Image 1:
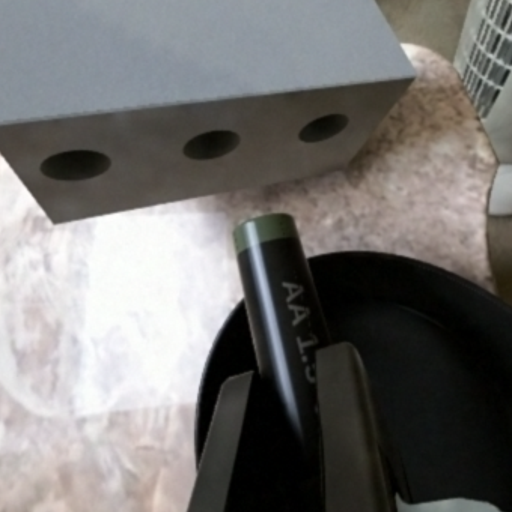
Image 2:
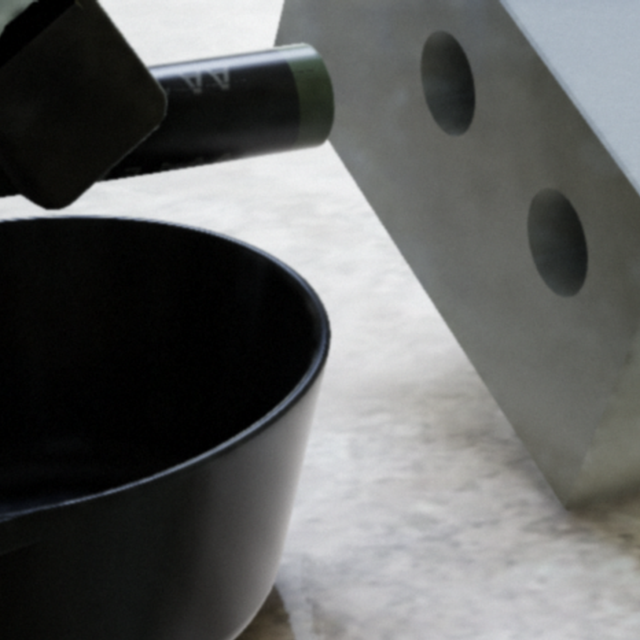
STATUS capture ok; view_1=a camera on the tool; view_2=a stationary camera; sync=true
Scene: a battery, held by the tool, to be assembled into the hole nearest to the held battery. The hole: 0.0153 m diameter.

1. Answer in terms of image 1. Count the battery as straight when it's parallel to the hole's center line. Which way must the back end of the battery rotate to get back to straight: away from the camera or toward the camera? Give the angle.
Away from the camera, 2°
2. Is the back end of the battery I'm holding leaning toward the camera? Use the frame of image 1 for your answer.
Yes.
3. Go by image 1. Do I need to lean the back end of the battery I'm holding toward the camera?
No.
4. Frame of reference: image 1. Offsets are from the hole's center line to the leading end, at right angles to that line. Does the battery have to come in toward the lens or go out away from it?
out
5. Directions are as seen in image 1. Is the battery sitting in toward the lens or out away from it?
in
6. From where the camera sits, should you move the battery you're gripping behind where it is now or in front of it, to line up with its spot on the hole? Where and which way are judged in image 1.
Behind
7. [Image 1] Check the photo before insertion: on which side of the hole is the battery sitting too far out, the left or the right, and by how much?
The right, 7 mm
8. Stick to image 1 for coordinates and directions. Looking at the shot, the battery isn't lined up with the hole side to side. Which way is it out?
Right
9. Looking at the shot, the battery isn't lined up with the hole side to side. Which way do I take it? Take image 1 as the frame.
Left
